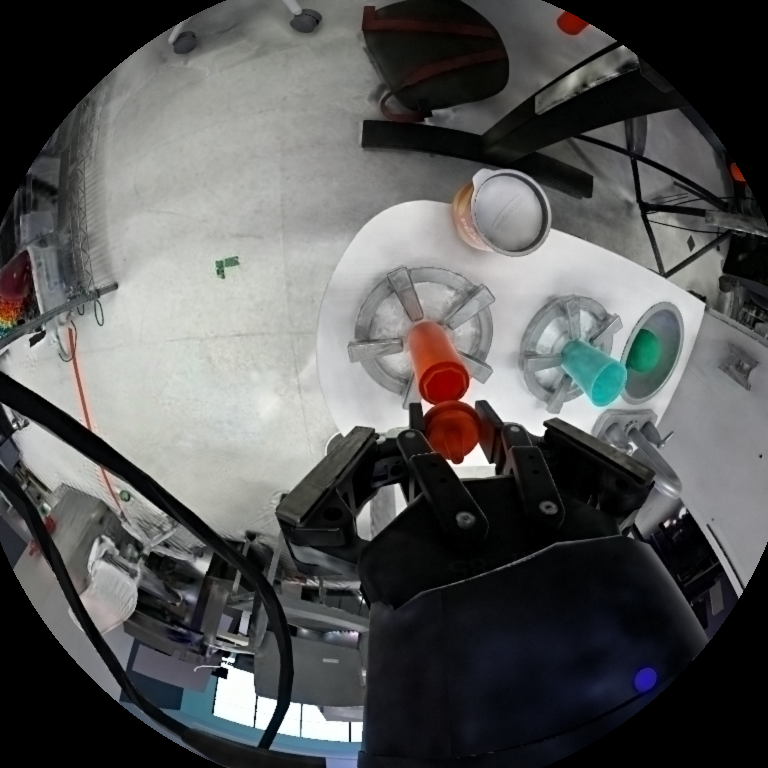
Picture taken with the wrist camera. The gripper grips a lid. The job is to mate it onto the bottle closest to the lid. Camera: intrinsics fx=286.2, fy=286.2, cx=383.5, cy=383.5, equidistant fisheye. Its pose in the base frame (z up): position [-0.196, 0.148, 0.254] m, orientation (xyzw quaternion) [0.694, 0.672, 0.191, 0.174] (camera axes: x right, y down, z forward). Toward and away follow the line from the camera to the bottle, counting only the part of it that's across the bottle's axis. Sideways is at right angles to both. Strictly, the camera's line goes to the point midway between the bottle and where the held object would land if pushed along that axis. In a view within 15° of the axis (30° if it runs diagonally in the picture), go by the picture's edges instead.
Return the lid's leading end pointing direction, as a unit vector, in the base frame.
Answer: [0.20, 0.08, -0.98]
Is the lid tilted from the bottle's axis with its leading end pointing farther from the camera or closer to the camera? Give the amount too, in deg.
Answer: 12° farther
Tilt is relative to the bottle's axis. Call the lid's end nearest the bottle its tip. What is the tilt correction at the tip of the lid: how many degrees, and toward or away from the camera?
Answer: 12° toward the camera
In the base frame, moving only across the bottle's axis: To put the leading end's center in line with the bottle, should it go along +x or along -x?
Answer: -x
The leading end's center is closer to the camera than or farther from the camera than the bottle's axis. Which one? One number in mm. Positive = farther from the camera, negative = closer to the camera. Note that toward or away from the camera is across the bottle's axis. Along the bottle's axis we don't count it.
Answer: 5.1
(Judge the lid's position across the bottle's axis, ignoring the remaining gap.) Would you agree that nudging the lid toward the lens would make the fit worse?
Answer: No
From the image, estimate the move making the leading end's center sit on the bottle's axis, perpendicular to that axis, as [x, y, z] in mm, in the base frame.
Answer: [-7.1, 3.8, 0.0]
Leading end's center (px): (450,428)
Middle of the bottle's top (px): (445,387)
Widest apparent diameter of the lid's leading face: 62 px
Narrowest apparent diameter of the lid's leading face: 53 px
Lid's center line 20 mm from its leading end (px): (456,446)
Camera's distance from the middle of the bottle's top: 18.8 cm
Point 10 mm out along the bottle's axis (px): (449,395)
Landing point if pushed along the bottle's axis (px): (439,397)
